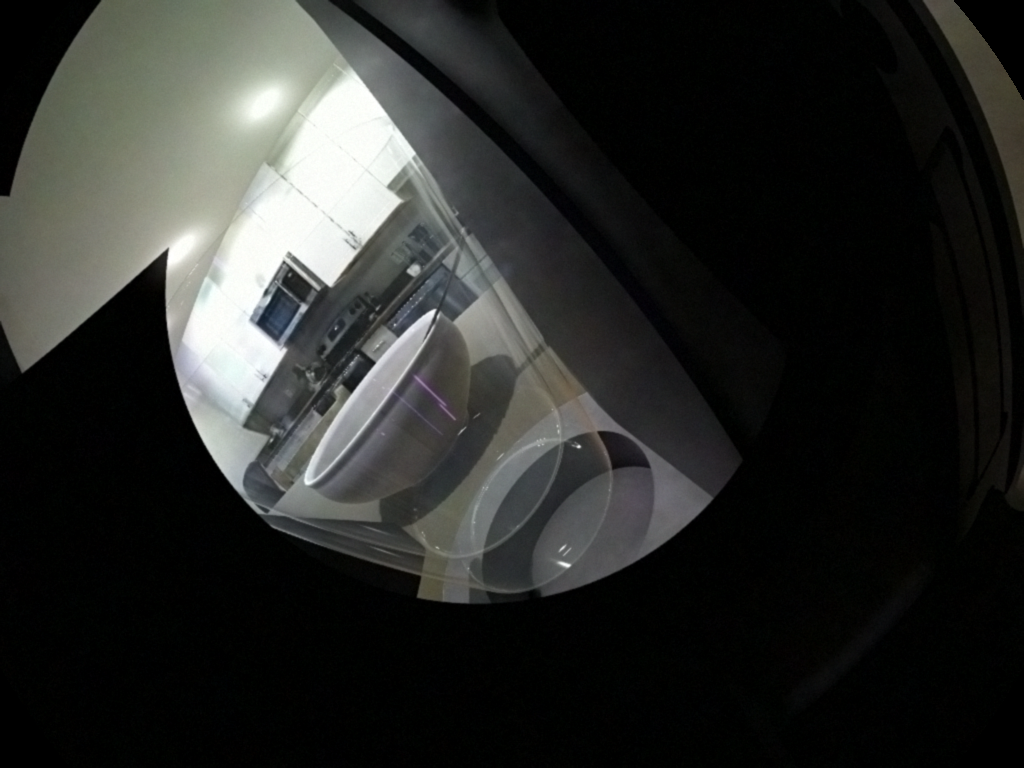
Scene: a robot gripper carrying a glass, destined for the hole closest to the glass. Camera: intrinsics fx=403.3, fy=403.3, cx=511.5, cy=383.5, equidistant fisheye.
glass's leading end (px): (529, 503)
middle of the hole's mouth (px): (557, 520)
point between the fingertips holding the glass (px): (488, 469)
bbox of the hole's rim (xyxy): [482, 431, 653, 625]
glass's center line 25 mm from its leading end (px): (463, 454)
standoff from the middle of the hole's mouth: 0.0071 m
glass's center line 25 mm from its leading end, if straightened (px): (456, 452)
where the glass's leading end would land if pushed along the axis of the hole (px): (546, 516)

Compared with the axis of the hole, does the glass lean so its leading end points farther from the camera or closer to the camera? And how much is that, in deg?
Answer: 8 degrees farther

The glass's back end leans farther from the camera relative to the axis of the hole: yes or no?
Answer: no

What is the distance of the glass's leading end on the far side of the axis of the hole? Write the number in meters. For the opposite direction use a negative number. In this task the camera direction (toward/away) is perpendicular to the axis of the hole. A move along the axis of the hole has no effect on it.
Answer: 0.0049

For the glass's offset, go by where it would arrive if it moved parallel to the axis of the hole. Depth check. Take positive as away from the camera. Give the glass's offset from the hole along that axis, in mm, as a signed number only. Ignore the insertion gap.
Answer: +4.9
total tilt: 8 degrees
